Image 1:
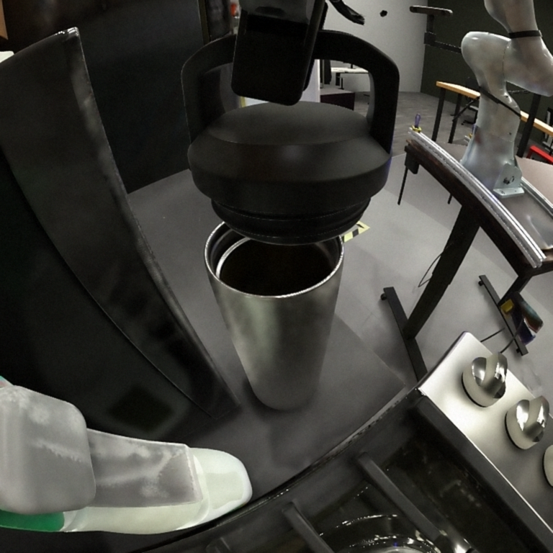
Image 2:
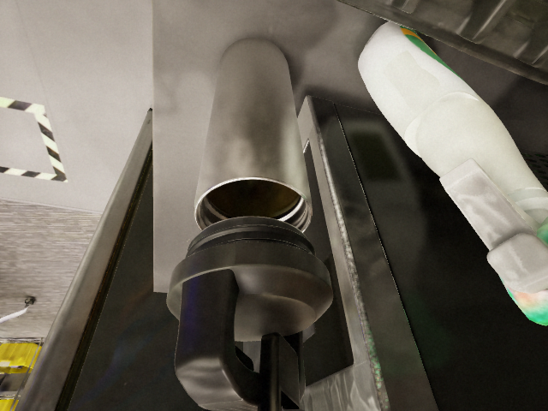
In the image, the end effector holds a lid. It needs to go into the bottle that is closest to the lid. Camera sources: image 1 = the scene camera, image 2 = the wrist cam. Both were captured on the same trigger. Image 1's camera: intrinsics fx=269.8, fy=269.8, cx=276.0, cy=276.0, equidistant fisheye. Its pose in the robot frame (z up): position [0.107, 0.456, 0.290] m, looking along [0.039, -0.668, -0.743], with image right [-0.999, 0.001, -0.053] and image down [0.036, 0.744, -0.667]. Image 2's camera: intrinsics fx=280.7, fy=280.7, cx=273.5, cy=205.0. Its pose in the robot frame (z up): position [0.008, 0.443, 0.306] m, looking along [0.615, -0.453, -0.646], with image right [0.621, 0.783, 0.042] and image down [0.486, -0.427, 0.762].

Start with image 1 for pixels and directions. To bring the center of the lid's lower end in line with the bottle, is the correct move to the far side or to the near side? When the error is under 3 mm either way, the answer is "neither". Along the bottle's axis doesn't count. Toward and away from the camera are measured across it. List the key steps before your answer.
Image 1: leading end at (290, 199), bottle at (273, 242)
Image 2: leading end at (251, 251), bottle at (253, 219)
Let g be the gap along the axis, d the offset away from image 1's camera, and s the offset to the right in image 1
s ≈ 9.1 mm
In image 1 it looks 18.0 mm out along the axis: 0.76 g + 0.65 d - 0.03 s = 18.0
In image 2 it looks -0.8 mm across the axis (right is positive): -0.73 d - 0.68 s = -0.8
Solving: g = 30.4 mm, d = -7.4 mm
So: far side
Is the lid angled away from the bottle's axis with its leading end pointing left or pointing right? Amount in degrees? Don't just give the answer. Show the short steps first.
Leading end at (290, 199)
50 mm back along its center line: (288, 81)
If it were straight, that would be at (286, 80)
The difference has a component of 1.8 px right
At about 2.95 px/mm, that's 1.8 / 2.95 = 0.6 mm
Its back end leans asin(0.6 / 50) = 1° that way, so its leading end points left
So: left, 1°
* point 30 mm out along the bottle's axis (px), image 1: (269, 192)
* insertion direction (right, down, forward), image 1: [0.05, 0.67, 0.74]
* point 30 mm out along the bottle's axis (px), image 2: (253, 261)
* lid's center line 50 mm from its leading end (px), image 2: (251, 355)
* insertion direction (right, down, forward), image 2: [-0.04, -0.76, 0.65]
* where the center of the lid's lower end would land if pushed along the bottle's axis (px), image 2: (252, 207)
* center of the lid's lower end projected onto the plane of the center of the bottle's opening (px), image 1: (291, 250)
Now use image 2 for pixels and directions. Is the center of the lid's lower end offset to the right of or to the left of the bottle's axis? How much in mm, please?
left, 0.9 mm
